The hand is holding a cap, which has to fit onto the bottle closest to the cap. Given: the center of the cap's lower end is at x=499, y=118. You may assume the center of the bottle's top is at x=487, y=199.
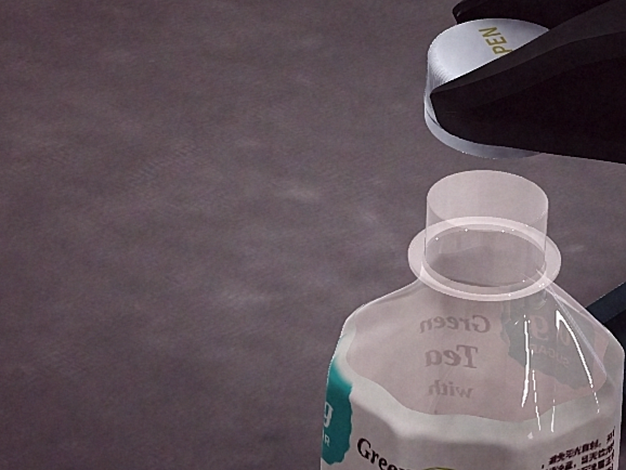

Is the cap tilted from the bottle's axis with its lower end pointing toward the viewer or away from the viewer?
Away
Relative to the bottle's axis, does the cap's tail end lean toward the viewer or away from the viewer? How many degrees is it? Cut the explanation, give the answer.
Toward, 3 deg
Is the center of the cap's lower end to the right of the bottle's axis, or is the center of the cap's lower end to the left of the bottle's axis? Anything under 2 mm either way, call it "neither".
neither
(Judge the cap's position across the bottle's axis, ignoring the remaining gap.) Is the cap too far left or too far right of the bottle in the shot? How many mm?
Right, 1 mm
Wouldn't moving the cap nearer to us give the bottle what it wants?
Yes
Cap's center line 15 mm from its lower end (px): x=503, y=54
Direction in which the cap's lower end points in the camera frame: [-0.04, 0.81, 0.59]
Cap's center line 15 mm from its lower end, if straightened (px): x=503, y=52
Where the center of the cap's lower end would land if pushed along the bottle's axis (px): x=494, y=182
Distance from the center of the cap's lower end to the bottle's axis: 7 mm
